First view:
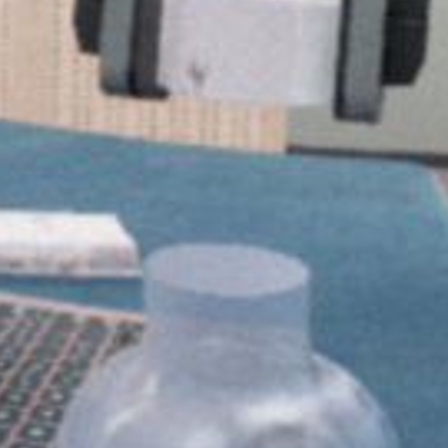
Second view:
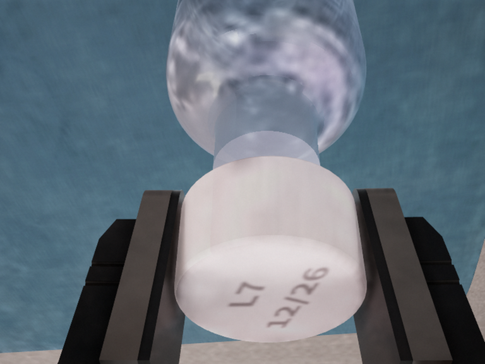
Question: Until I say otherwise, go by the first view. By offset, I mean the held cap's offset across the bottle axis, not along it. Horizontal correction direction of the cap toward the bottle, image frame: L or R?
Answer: L
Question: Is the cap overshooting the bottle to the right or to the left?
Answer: right
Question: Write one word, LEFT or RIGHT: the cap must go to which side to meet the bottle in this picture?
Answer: LEFT
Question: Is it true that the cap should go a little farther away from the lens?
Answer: No
